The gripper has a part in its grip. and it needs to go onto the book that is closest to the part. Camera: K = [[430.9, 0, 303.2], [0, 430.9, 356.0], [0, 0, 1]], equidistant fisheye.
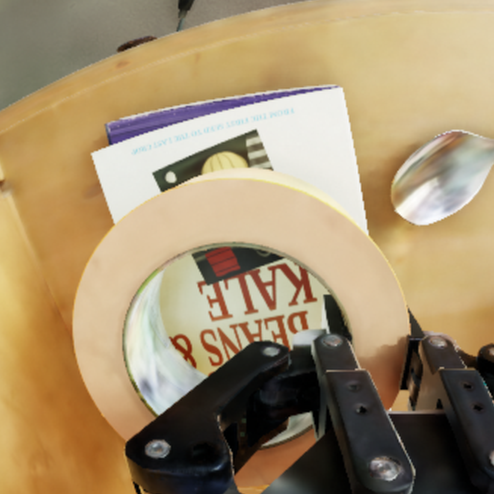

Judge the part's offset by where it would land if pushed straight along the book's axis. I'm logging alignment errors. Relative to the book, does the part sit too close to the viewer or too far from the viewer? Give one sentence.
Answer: It sits too close to the viewer.
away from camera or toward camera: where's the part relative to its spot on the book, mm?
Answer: toward camera, 4 mm
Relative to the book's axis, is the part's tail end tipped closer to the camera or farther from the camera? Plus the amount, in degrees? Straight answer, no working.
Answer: closer, 5 degrees
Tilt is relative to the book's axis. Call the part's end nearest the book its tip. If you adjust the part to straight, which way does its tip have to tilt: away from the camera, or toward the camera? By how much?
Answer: Toward the camera, 5 degrees
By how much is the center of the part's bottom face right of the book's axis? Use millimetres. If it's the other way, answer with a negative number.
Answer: -7
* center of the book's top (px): (261, 308)
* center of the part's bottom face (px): (245, 308)
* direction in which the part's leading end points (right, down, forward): [-0.04, -0.47, 0.88]
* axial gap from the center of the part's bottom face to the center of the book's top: 10 mm
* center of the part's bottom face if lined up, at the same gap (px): (260, 318)
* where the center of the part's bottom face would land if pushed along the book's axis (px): (246, 298)
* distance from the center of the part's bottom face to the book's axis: 8 mm
